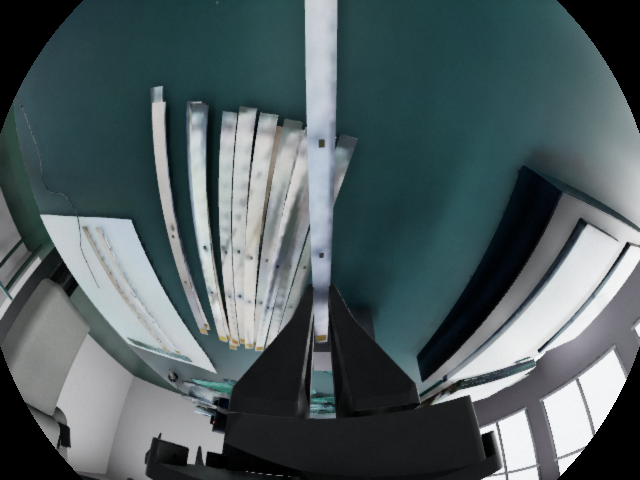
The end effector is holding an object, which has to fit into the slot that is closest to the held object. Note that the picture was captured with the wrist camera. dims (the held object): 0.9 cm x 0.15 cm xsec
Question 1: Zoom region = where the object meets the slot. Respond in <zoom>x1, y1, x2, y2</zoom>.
<zoom>270, 280, 370, 380</zoom>
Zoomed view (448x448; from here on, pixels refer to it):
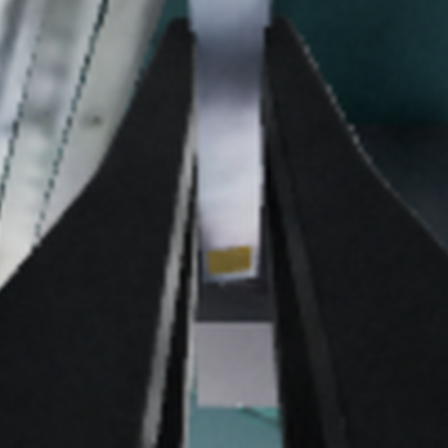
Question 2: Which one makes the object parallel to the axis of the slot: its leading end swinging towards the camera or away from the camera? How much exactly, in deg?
3 degrees towards
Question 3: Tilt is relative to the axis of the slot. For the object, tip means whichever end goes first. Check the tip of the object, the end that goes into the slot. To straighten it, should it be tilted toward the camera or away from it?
Toward the camera
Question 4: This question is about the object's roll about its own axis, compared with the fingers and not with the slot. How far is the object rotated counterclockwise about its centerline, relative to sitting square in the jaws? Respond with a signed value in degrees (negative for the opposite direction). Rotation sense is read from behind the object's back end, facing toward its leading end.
7
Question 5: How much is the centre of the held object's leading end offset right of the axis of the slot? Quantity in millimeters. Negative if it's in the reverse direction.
-3.8
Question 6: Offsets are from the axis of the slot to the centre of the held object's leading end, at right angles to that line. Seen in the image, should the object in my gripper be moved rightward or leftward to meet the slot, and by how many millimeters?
Rightward, 3.8 mm
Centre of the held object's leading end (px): [229, 276]
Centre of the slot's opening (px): [251, 287]
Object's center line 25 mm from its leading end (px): [229, 209]
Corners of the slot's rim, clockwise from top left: [222, 281], [280, 281], [280, 294], [222, 293]
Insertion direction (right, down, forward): [0.00, 0.80, 0.61]
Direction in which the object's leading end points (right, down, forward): [0.00, 0.76, 0.65]
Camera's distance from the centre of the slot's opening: 18.5 cm
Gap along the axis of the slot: 3.8 mm
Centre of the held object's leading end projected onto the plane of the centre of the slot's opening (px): [229, 286]
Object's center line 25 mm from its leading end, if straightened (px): [229, 201]
